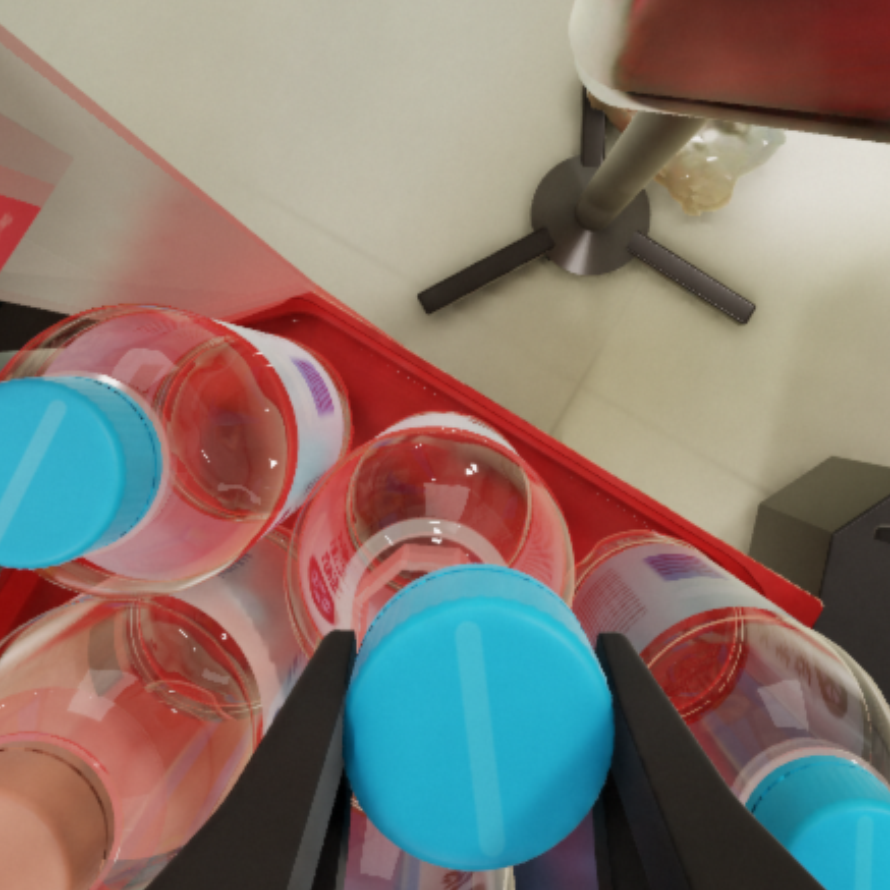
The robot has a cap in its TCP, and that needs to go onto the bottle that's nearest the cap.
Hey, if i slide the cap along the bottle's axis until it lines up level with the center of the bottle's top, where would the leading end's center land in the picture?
(470, 619)
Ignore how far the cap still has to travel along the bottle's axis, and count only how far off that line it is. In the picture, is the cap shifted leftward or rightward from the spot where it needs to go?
It's shifted rightward.
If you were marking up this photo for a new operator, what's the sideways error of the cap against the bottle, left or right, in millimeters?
Right, 7.4 mm
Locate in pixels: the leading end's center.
(475, 684)
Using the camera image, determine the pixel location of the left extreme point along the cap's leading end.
(352, 687)
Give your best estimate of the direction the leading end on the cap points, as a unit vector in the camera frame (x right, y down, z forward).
[-0.08, 0.01, 1.00]
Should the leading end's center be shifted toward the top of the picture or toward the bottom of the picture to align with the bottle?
Down
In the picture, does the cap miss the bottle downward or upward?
It misses upward in the picture.
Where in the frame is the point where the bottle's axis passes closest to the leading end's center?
(414, 704)
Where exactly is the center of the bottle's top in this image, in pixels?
(423, 634)
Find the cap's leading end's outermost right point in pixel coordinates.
(594, 681)
